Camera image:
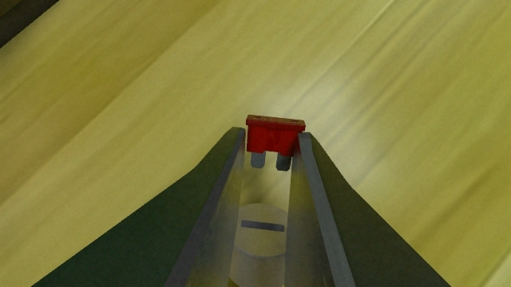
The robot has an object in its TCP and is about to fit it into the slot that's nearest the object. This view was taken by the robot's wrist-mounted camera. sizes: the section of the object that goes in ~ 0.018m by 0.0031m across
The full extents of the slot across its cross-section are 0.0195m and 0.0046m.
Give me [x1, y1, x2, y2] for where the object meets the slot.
[140, 60, 350, 270]
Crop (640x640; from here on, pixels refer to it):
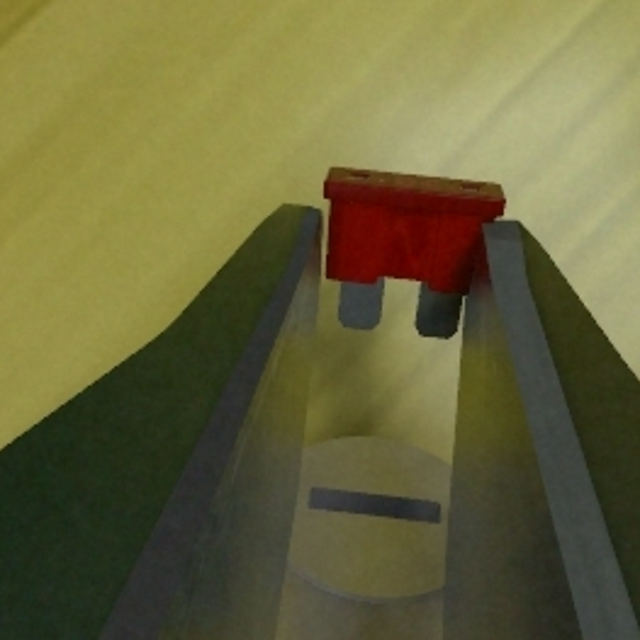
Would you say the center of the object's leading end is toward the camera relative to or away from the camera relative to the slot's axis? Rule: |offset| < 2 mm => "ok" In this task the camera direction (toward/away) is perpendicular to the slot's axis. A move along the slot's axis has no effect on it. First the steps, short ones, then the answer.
Leading end at [396, 332], slot at [374, 504]
Gap along the axis ≈ 31.8 mm
Pushed straight in, it lands at [371, 535]
Its miss has a component of 30.9 px toward the camera
Scale that way ≈ 5.05 px/mm
Offset = 30.9 / 5.05 = 6.1 mm
So: toward
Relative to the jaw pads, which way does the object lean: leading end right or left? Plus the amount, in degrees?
0 degrees
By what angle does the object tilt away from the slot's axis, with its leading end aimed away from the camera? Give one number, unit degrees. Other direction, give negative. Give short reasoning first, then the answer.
Leading end at [396, 332]
10 mm back along its center line: [405, 259]
If it were straight, that would be at [405, 256]
The difference has a component of 2.8 px toward the camera
At about 3.07 px/mm, that's 2.8 / 3.07 = 0.9 mm
Its tail end leans asin(0.9 / 10) = 5° that way, so its leading end points away from the camera
So: +5
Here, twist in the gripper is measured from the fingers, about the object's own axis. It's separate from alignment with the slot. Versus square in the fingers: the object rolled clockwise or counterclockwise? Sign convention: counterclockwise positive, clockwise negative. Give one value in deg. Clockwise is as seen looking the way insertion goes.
0
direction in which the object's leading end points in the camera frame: [-0.08, 0.89, 0.44]
